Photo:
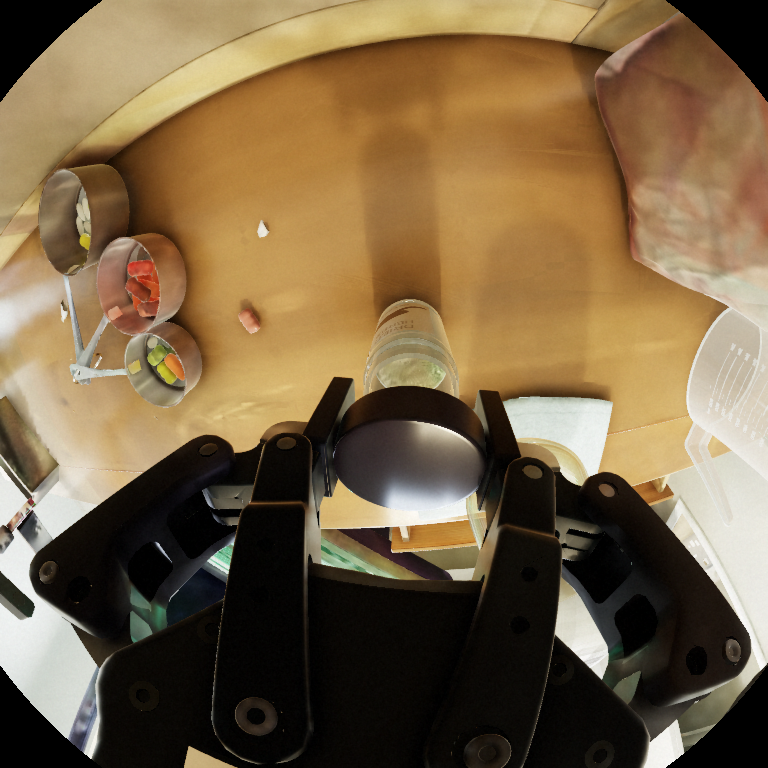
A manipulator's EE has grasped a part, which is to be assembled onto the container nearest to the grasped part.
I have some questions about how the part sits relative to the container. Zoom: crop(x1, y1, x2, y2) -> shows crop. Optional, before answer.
crop(240, 280, 530, 570)
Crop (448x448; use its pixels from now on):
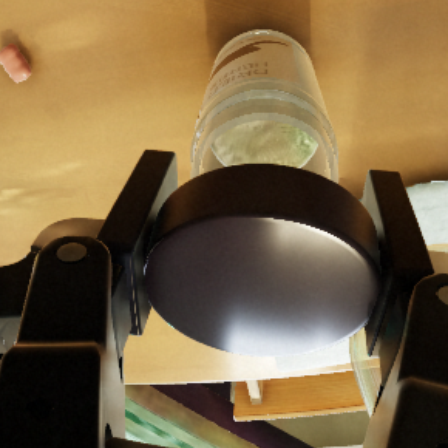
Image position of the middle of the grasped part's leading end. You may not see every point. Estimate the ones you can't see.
(264, 249)
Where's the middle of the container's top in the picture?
(264, 181)
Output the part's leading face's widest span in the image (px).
224 px
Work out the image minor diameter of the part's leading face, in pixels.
150 px
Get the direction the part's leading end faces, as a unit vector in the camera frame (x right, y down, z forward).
[0.13, -0.62, 0.77]
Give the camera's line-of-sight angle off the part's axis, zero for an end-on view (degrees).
49°
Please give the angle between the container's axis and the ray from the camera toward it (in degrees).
30°
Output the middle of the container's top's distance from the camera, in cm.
13.1 cm
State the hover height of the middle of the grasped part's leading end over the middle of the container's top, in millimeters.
34.2 mm
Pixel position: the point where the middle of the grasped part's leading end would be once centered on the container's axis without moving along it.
(264, 266)
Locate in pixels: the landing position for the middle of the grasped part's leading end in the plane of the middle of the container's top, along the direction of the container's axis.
(264, 167)
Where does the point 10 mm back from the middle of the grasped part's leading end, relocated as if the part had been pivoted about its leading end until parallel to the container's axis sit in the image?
(264, 283)
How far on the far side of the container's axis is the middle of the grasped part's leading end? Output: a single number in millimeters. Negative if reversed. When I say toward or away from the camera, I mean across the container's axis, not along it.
-4.3
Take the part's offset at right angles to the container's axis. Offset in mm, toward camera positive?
4.3 mm
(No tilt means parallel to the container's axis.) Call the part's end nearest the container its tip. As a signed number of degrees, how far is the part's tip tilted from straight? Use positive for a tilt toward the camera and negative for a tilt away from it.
+11°
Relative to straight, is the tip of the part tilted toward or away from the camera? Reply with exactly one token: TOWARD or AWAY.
TOWARD
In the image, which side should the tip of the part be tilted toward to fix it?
Left
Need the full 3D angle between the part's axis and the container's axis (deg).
12°
